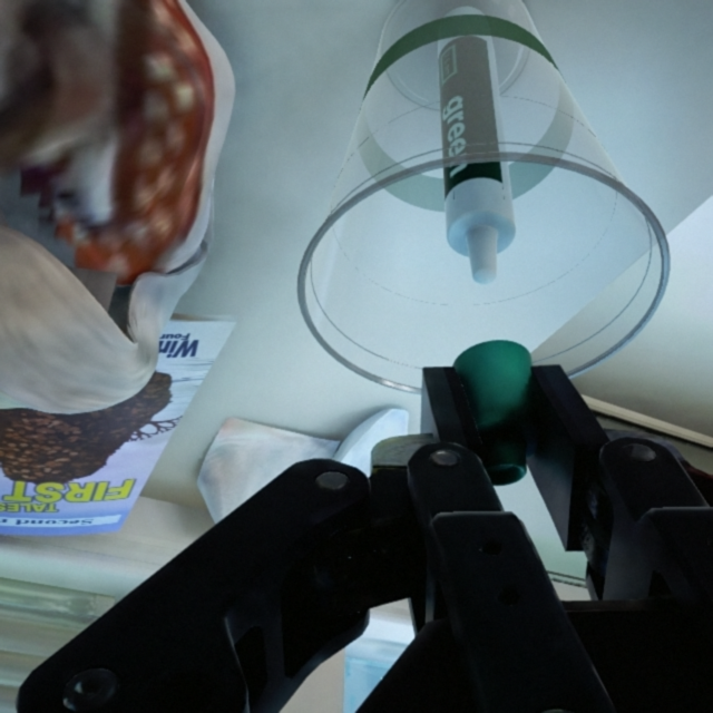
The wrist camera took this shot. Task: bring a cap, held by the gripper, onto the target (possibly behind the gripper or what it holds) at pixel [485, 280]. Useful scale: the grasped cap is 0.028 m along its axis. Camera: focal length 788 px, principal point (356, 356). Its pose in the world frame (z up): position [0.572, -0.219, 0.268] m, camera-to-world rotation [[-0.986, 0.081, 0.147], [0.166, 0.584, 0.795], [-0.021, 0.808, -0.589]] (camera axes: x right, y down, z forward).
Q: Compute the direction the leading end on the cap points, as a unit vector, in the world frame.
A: [0.00, -0.01, -1.00]
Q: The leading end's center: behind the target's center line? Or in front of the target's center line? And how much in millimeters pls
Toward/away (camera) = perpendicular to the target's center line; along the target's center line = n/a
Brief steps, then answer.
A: Leading end at (490, 361), target at (485, 280)
Gap along the axis ≈ 29.8 mm
Pushed straight on, it lands at (480, 261)
Its miss has a component of 19.4 px toward the viewer
Scale that way ≈ 2.74 px/mm
Offset = 19.4 / 2.74 = 7.1 mm
Answer: in front, 7.1 mm
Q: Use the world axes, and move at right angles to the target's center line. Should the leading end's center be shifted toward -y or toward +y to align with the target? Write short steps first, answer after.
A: Move to the right ≈ 0.6 mm, along [-1.00, -0.03, 0.00]
Move away from the viewer ≈ 7.1 mm, along [-0.03, 1.00, 0.00]
y: 0.6 × -0.03 + 7.1 × 1.0 = 7.1 mm
Answer: +y
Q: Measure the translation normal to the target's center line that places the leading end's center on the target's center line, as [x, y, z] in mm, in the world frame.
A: [-0.7, 7.1, 0.0]
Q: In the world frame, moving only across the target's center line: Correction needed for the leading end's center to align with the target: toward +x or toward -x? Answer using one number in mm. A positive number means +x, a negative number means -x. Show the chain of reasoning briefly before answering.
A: Move to the right ≈ 0.6 mm, along [-1.00, -0.03, 0.00]
Move away from the viewer ≈ 7.1 mm, along [-0.03, 1.00, 0.00]
x: 0.6 × -1.0 + 7.1 × -0.03 = -0.8 mm
Answer: -0.8
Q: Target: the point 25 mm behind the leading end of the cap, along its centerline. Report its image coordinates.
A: (500, 463)
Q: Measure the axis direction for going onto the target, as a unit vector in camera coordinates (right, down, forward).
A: [0.02, -0.81, 0.59]
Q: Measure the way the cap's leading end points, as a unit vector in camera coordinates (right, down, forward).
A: [0.02, -0.81, 0.58]
